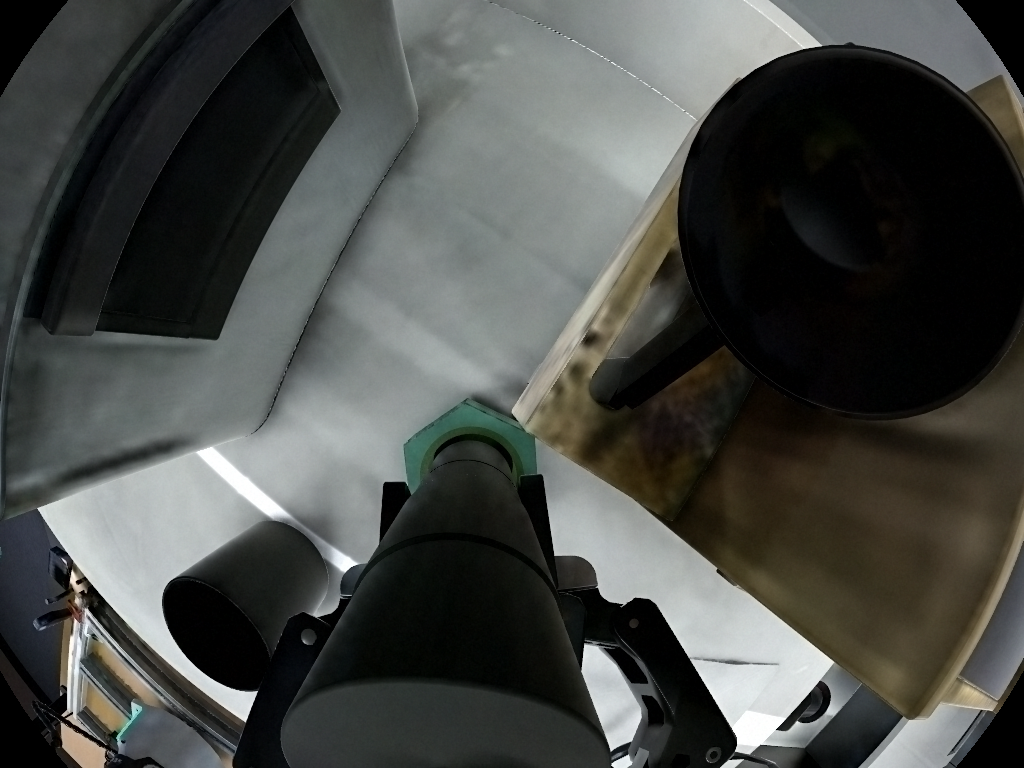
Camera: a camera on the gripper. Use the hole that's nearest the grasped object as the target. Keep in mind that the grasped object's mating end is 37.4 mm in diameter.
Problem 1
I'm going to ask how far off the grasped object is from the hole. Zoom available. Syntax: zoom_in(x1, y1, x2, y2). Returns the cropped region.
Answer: zoom_in(270, 350, 610, 690)
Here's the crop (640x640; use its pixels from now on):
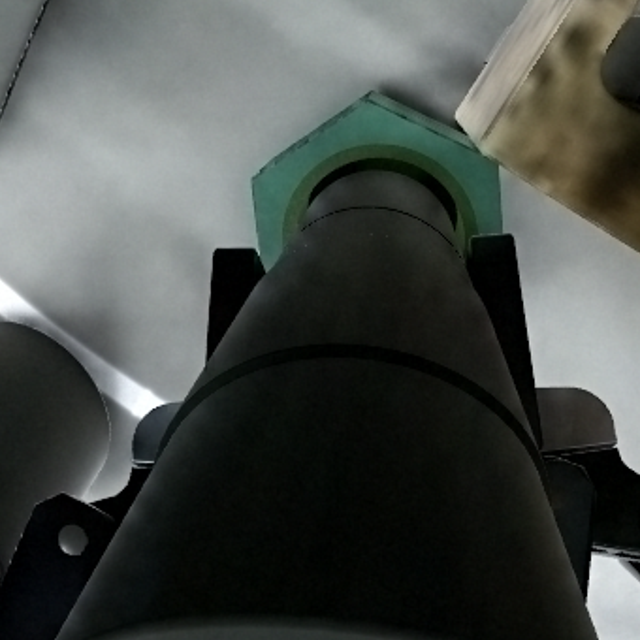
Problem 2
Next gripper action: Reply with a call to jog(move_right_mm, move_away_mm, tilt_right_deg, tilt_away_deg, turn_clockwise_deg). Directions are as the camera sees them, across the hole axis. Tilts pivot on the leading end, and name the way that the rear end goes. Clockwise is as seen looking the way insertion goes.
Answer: jog(0.6, -1.0, 0, 2, 0)
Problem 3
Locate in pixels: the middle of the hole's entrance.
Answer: (379, 241)
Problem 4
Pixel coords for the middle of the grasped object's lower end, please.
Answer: (377, 246)
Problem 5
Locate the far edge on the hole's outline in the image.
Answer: (373, 319)
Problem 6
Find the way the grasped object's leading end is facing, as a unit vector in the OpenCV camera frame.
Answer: [-0.08, 0.00, 1.00]
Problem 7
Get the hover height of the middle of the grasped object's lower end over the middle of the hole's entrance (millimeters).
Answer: 1.8 mm
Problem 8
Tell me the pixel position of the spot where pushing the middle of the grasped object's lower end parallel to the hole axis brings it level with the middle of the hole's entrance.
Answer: (377, 244)
